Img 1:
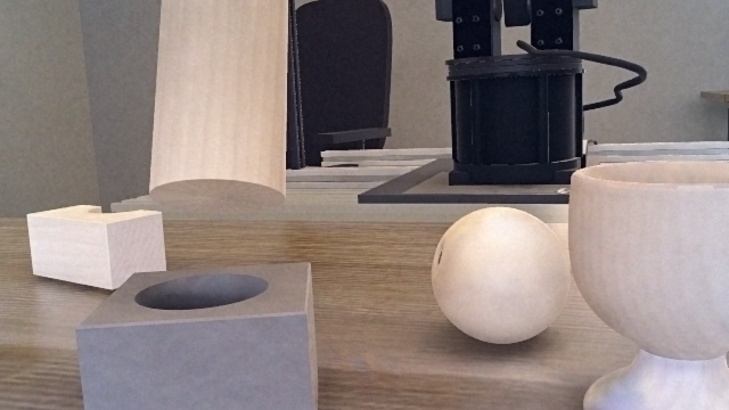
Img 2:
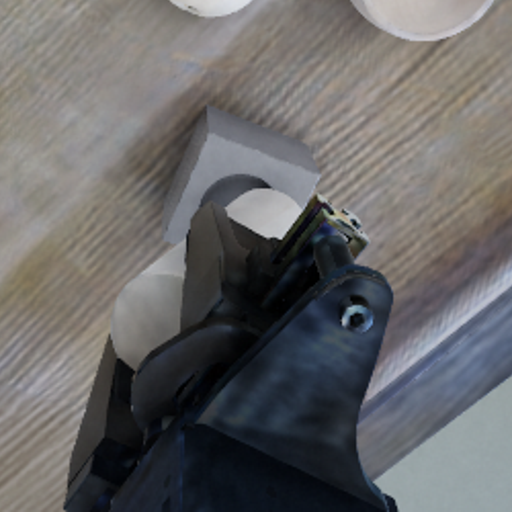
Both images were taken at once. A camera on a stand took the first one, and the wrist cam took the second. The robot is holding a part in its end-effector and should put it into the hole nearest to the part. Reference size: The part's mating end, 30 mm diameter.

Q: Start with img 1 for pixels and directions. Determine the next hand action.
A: Tilt the part's tail end 7° to the left and 23° nearer to the camera, pivoting on its leading end. Shift the part 5.3 mm to the left and 6.5 mm further from the camera. Then push it straight in.
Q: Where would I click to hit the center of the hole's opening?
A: (202, 290)
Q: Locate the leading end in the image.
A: (218, 198)
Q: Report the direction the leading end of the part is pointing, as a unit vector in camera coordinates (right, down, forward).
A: [0.02, 0.97, -0.25]
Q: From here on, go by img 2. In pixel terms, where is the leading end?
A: (266, 230)
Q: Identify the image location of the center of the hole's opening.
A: (239, 211)
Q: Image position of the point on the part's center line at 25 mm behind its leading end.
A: (247, 251)
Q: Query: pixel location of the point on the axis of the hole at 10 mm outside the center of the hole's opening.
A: (241, 223)
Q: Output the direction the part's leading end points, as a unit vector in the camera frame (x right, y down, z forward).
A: [0.30, -0.11, 0.95]
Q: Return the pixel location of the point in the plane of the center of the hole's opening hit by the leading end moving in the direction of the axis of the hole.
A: (259, 202)
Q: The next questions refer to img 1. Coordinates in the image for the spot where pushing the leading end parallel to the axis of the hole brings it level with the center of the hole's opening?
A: (226, 294)
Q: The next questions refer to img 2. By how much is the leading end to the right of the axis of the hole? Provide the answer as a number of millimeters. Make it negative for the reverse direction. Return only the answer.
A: 8.1
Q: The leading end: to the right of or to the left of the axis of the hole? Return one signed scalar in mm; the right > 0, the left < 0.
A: 8.1
